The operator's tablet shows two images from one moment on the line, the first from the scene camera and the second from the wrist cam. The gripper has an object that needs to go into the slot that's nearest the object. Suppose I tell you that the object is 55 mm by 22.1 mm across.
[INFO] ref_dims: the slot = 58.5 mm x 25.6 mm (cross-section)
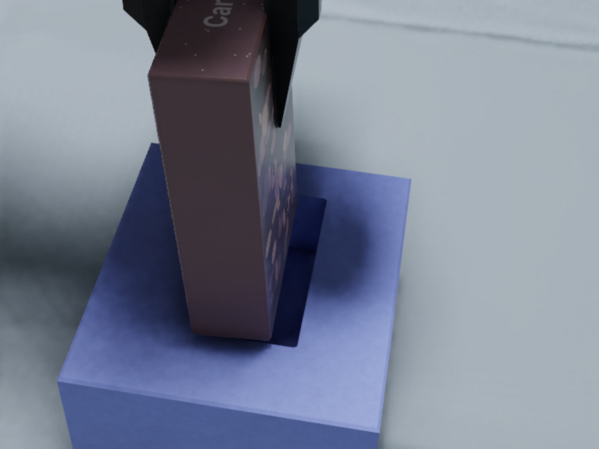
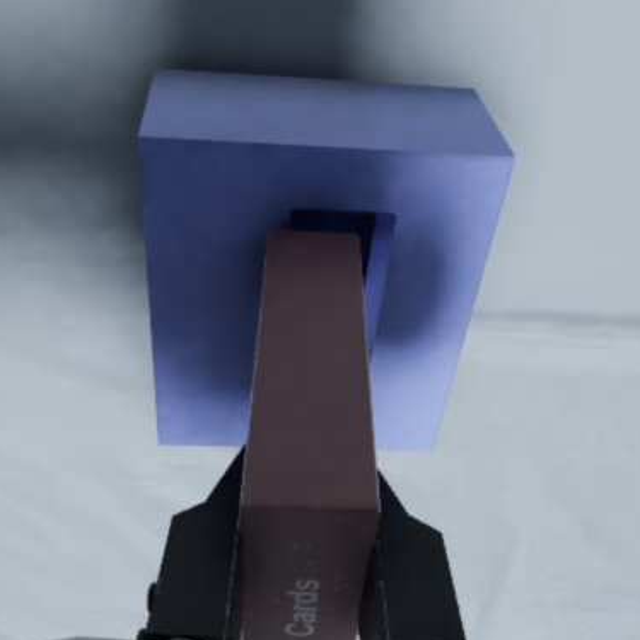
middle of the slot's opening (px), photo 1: x=270, y=262
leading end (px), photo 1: x=247, y=264
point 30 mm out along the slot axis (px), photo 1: x=271, y=189
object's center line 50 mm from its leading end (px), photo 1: x=234, y=133
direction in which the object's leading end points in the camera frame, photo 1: [0.03, 0.70, 0.72]
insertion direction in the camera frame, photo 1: [-0.04, 0.69, 0.73]
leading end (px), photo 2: x=307, y=324
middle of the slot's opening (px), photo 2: x=331, y=312
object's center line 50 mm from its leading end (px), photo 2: x=304, y=456
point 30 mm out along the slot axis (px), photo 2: x=341, y=385
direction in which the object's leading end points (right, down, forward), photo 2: [0.03, -0.68, 0.73]
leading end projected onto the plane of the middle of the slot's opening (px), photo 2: x=307, y=321
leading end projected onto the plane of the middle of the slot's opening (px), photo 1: x=247, y=267
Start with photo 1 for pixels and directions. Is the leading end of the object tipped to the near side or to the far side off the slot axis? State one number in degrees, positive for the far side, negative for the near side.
-1.0
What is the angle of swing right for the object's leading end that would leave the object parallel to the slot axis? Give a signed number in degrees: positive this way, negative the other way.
-4.0
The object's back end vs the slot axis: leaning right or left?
left
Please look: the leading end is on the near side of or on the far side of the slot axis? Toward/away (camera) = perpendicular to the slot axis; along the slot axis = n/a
near side
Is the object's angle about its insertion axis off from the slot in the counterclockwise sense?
Yes.
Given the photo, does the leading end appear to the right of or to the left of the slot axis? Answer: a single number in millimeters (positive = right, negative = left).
-6.5
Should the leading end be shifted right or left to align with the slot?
right
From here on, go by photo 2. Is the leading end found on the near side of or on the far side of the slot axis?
far side
